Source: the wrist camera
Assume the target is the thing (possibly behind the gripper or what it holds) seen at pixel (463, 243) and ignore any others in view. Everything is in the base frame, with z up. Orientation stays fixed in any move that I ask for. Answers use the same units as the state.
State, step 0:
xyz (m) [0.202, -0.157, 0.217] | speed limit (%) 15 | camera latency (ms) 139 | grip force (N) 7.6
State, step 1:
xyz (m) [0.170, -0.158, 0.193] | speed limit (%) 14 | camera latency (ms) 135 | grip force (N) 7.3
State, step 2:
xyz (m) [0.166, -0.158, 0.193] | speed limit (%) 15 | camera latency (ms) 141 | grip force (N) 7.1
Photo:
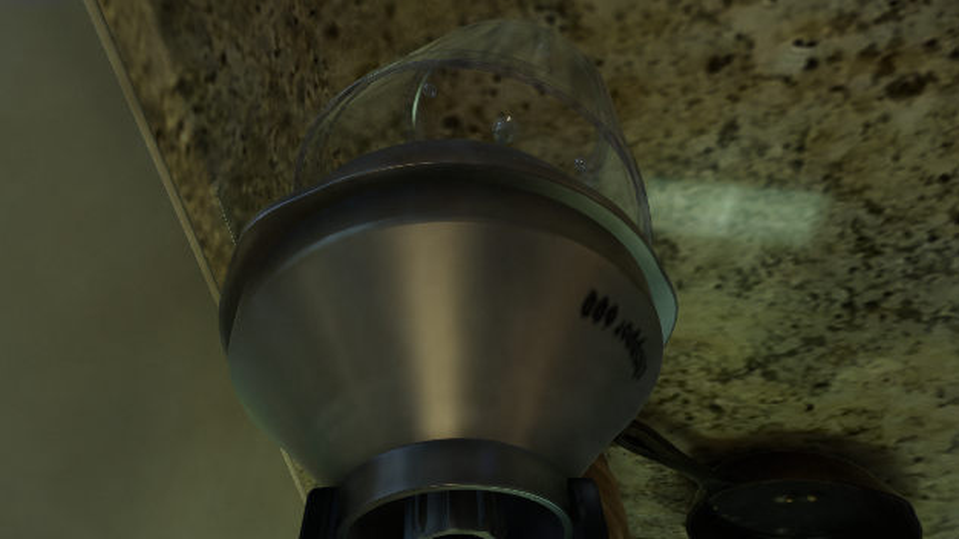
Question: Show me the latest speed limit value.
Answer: 15%

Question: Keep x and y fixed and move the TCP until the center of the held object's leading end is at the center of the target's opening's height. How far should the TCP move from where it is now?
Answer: [0.000, 0.000, -0.020]

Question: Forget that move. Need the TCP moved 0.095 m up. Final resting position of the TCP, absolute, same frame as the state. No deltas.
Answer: [0.166, -0.158, 0.288]
